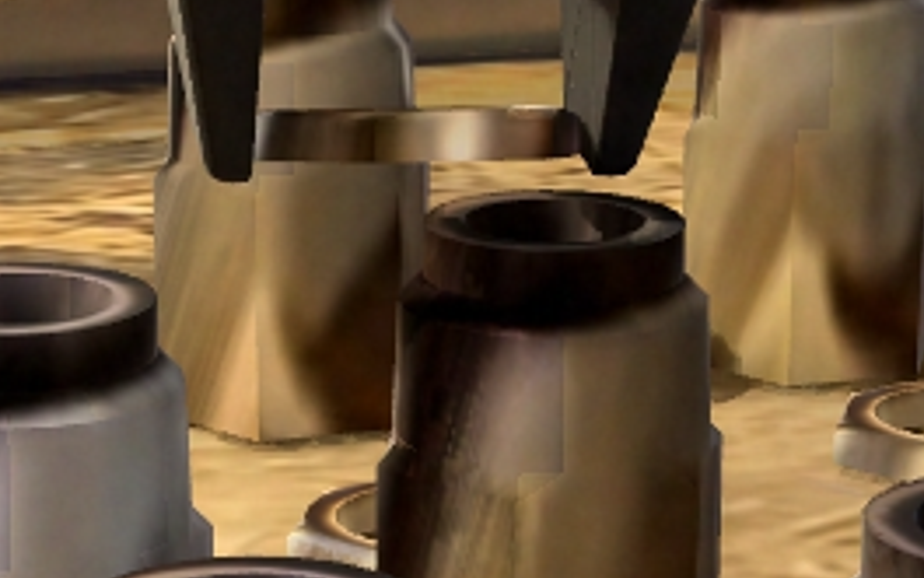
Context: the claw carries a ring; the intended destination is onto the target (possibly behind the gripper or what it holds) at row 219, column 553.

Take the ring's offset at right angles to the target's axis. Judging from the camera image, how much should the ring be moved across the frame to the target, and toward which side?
11 mm toward the right

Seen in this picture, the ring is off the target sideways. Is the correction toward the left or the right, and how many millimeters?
Toward the right, 11 mm

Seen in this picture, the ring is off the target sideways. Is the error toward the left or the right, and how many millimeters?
Toward the left, 11 mm

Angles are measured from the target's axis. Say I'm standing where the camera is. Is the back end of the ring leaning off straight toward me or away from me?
Away

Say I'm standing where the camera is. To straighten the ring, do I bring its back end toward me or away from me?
Toward

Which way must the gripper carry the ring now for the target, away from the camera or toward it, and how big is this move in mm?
Toward the camera, 4 mm.

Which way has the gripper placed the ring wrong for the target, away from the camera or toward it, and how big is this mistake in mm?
Away from the camera, 4 mm.
